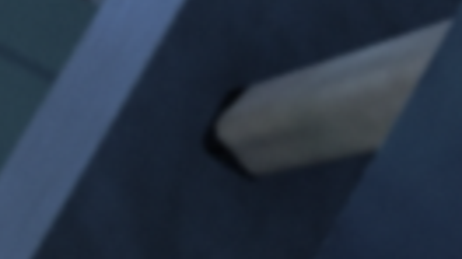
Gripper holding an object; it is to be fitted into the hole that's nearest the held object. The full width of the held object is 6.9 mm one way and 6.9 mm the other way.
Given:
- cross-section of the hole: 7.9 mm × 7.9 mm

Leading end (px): (250,132)
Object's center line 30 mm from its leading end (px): (386,95)
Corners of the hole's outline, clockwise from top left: (234,80), (298,122), (261,189), (196,147)
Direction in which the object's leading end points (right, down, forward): [-0.41, 0.12, 0.91]
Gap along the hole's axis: 0.0104 m
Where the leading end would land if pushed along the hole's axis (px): (215,143)
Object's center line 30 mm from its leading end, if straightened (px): (379,90)
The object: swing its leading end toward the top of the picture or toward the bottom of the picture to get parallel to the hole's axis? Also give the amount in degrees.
Down, 1°
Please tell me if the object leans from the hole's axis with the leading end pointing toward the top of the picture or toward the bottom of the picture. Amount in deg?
Up, 1°
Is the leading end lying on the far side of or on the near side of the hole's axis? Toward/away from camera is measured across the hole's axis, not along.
Near side
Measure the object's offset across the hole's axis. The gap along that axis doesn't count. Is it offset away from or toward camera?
Toward
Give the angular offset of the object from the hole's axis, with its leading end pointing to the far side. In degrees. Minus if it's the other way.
-1
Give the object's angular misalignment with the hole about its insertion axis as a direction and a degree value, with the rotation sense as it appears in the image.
clockwise 15 deg
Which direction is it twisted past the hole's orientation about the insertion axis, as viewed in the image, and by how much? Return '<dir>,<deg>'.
clockwise,15
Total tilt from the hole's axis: 1°
